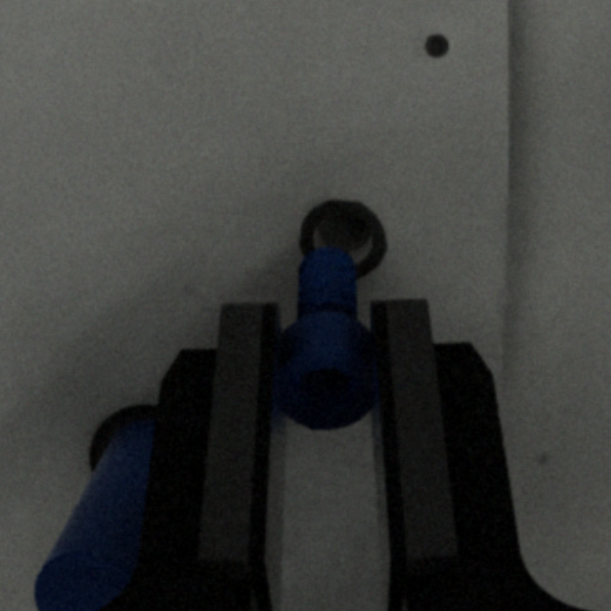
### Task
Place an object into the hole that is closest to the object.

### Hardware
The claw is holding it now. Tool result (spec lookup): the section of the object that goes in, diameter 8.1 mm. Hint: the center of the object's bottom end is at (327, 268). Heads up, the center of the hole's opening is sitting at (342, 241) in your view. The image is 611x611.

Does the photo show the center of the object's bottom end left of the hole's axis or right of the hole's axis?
left
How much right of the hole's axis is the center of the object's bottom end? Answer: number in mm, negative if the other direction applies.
-1.5
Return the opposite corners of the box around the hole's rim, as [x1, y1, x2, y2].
[312, 212, 372, 269]
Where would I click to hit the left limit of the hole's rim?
(313, 236)
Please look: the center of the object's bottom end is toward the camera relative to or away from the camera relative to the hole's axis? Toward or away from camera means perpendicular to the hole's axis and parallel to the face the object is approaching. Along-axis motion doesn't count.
away
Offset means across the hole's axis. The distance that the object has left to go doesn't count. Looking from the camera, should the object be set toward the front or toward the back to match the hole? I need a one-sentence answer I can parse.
It should be set toward the front.
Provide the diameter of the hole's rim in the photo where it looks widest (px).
59 px
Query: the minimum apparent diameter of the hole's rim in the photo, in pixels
56 px
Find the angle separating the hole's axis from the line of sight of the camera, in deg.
15°
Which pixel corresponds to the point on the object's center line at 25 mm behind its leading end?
(328, 373)
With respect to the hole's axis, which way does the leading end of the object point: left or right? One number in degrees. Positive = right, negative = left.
-6
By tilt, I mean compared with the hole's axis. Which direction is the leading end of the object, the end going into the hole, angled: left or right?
left
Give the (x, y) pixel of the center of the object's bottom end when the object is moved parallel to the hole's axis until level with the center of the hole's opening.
(329, 254)
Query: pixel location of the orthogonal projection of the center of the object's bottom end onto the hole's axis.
(340, 254)
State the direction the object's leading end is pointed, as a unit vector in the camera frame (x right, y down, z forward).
[0.02, -0.58, 0.82]
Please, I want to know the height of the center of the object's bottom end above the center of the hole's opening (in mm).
7.5 mm
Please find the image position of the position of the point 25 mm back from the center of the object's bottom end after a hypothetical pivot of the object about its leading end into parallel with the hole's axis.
(315, 328)
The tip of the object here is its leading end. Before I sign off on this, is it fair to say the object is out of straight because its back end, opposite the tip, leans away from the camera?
Yes
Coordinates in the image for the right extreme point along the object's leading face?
(355, 272)
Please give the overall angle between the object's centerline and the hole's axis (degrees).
15°
